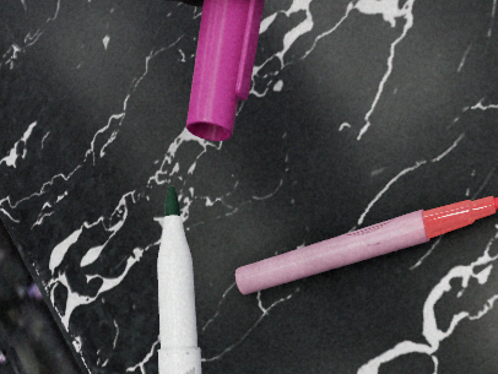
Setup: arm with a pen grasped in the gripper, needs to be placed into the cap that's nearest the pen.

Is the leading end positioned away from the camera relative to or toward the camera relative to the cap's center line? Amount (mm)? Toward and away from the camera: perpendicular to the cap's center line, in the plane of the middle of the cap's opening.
Toward, 5.3 mm
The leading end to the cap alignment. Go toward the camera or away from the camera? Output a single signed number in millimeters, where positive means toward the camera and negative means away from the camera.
-5.3
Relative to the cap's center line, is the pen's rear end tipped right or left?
Right
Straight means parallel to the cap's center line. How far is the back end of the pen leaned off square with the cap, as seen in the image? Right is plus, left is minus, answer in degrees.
12°
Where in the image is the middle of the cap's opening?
(209, 131)
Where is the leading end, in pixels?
(171, 185)
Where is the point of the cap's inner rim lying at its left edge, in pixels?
(189, 127)
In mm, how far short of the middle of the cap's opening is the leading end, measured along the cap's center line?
14.9 mm
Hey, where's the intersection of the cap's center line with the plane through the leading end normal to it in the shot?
(198, 197)
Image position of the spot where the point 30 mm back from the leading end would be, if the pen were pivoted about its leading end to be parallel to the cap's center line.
(151, 320)
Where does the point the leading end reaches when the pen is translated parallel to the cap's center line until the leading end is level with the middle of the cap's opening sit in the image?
(181, 116)
